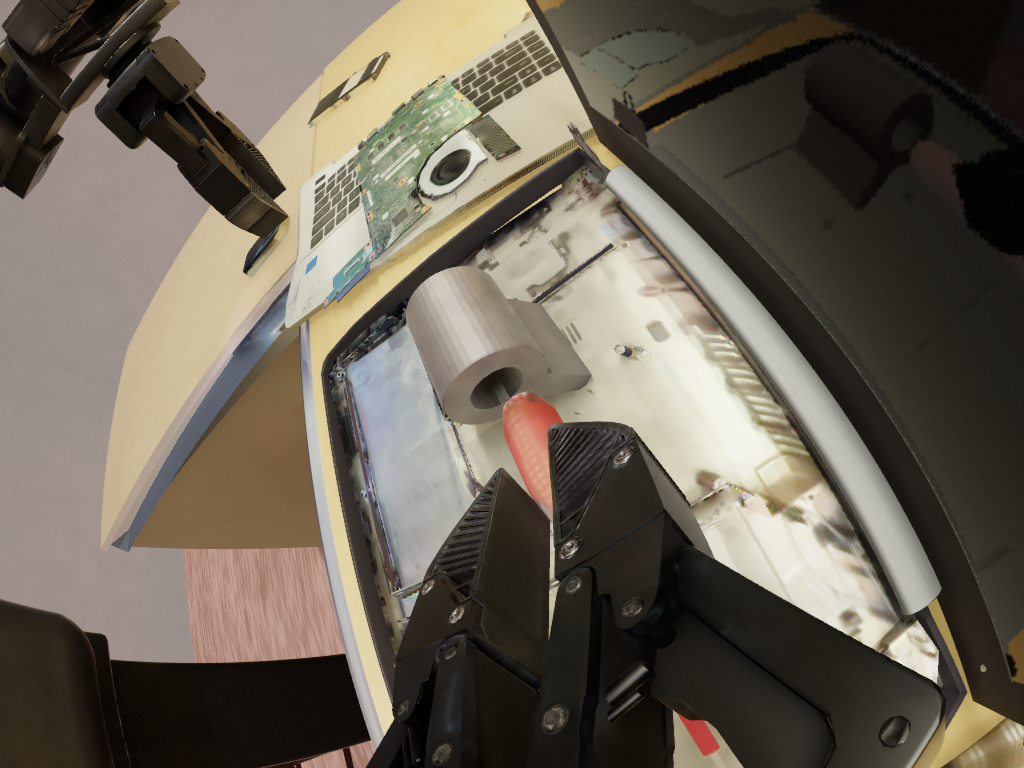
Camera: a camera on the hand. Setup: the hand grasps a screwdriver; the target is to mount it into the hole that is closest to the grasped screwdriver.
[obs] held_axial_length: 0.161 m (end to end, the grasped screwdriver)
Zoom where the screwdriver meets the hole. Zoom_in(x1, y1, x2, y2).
zoom_in(410, 330, 570, 490)
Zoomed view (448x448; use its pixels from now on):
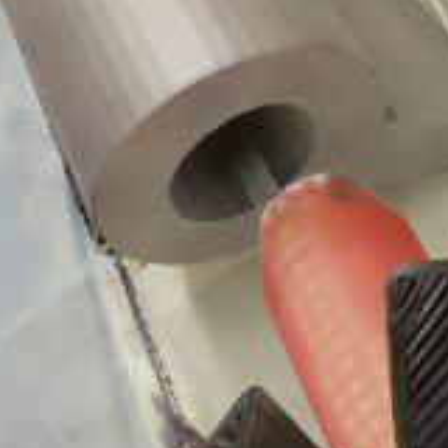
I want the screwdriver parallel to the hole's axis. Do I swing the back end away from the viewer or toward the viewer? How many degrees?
3 degrees away
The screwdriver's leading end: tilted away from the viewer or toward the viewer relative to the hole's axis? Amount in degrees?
3 degrees away
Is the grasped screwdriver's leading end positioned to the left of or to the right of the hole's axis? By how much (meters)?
0.0046 m right
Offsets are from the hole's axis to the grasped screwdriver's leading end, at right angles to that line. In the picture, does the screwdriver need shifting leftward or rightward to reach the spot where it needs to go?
It needs shifting leftward.
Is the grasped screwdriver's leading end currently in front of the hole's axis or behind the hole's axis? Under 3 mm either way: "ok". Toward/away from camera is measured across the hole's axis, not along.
ok
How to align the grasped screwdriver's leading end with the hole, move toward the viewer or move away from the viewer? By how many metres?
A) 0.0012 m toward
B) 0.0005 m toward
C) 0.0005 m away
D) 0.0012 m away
D
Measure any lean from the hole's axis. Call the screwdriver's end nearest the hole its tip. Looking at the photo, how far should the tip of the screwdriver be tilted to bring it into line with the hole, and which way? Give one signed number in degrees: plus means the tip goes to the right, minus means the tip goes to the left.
-2°
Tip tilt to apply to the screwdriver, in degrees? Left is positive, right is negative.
+2°
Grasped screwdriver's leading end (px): (302, 202)
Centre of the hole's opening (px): (244, 165)
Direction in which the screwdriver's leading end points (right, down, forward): [-0.38, -0.71, 0.59]
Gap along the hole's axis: 0.0110 m
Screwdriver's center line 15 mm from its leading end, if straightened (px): (349, 286)
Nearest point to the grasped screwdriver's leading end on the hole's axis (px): (275, 222)
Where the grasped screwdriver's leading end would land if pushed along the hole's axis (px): (269, 145)
